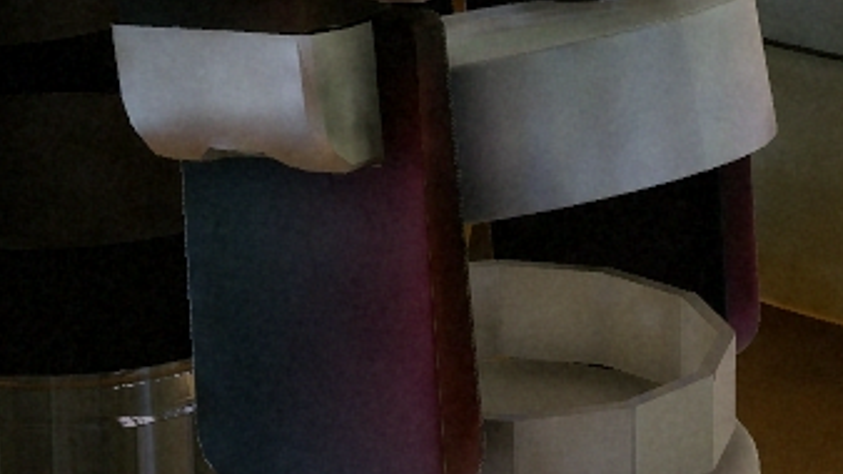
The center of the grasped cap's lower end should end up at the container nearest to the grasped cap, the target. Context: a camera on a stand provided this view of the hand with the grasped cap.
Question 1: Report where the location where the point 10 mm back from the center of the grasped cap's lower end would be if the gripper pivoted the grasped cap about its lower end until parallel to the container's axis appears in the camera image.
[513, 58]
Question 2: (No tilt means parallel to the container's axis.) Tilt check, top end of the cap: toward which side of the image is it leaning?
Left
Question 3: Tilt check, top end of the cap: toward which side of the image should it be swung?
Right
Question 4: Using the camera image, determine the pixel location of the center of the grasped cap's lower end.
[514, 181]
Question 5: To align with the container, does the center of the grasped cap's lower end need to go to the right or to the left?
left
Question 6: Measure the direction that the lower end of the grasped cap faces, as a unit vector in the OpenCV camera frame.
[0.18, 0.98, 0.13]
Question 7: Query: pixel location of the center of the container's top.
[506, 337]
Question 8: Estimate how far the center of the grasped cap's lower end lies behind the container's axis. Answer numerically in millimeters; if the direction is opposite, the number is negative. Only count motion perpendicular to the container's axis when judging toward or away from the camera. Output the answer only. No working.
-1
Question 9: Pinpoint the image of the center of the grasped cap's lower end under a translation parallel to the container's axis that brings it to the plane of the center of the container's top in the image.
[514, 339]
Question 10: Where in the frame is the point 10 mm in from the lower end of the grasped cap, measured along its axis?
[490, 55]
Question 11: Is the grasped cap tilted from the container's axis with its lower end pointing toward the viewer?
yes
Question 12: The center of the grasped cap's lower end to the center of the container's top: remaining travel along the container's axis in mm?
13 mm
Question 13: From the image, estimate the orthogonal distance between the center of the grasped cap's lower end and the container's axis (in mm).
1
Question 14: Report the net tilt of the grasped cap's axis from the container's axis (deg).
15
